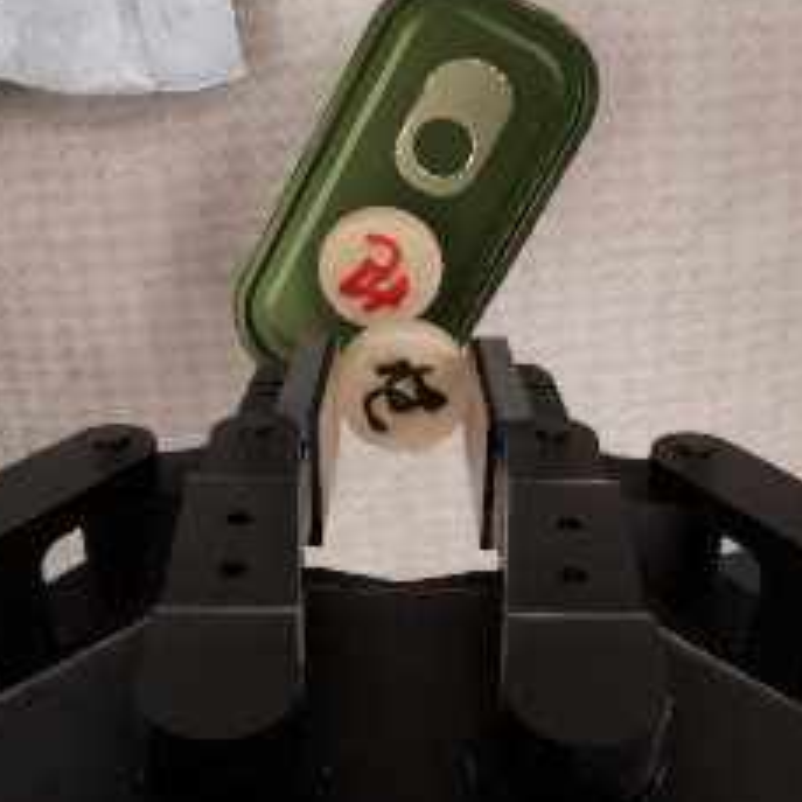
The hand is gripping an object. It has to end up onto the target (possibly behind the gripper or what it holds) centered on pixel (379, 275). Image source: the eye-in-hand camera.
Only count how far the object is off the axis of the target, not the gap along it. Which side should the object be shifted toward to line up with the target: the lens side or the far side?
the lens side
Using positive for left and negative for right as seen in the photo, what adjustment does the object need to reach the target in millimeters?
+5 mm
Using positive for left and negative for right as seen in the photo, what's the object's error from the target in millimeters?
-5 mm
